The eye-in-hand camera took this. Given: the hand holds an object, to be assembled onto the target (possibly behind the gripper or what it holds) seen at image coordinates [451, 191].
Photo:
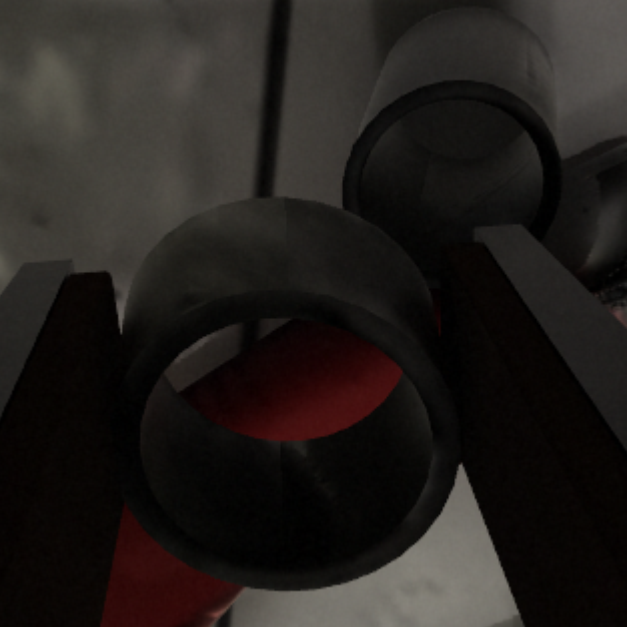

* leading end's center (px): [282, 332]
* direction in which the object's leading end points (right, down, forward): [-0.08, -0.50, 0.86]
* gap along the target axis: 36.7 mm
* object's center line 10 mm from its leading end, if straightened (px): [263, 392]
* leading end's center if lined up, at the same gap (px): [446, 340]
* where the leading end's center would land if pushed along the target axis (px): [329, 187]

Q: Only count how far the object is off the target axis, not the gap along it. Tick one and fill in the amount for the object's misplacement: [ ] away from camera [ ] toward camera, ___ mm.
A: Away from camera, 2.1 mm

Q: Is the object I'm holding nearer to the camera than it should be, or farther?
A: It's farther than it should be.

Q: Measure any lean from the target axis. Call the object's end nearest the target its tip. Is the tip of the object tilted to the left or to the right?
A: The tip is tilted to the left.

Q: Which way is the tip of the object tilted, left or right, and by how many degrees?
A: Left, 10 degrees

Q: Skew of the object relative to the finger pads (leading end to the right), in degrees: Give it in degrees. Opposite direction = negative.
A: 1
